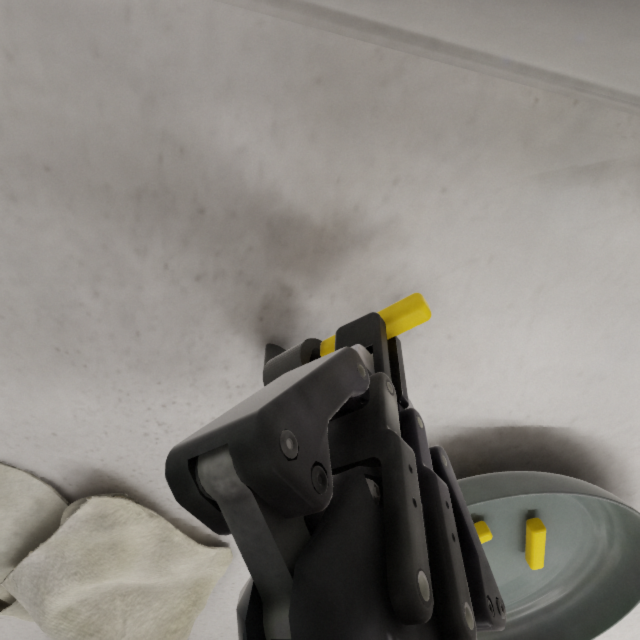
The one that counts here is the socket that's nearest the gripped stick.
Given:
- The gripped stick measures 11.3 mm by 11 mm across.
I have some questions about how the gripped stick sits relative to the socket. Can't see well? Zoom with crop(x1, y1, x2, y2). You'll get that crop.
crop(290, 270, 430, 410)
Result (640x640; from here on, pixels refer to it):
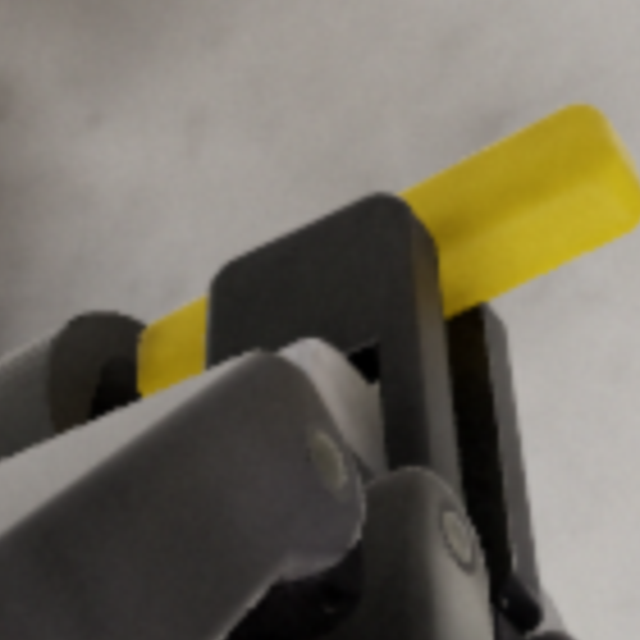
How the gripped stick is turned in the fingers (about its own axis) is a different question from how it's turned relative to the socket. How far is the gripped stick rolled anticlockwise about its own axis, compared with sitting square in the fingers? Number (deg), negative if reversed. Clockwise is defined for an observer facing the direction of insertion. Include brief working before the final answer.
Across its leading end, its midline runs from (128, 359) to (185, 422)
Square in the fingers, that would run from (128, 361) to (185, 420)
So it's rolled about 3° clockwise
=> -3
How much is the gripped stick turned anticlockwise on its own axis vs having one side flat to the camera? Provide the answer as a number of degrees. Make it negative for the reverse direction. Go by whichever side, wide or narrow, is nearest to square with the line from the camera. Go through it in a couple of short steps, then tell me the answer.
Across its leading end, its midline runs from (128, 359) to (185, 422)
Square to the camera, that would run from (134, 347) to (179, 436)
So it's rolled about 35° anticlockwise
=> +35
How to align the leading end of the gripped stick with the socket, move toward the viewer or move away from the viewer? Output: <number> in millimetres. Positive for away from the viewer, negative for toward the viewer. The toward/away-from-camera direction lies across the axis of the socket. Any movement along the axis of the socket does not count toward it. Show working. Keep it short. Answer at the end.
Leading end at (157, 391), socket at (140, 427)
Gap along the axis ≈ 2.0 mm
Pushed straight in, it lands at (143, 398)
Its miss has a component of 15.2 px away from the viewer
Scale that way ≈ 5.97 px/mm
Offset = 15.2 / 5.97 = 2.5 mm
=> -2.5
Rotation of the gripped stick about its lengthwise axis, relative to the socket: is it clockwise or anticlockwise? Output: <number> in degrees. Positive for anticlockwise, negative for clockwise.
0
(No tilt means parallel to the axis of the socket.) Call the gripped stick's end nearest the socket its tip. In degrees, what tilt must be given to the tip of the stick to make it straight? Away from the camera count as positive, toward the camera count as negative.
+14°
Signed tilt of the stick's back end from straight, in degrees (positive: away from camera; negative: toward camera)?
+14°
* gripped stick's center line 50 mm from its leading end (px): (599, 167)
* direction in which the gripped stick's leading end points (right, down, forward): [-0.82, 0.45, 0.36]
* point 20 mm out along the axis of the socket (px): (287, 355)
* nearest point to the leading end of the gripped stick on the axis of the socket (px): (154, 420)
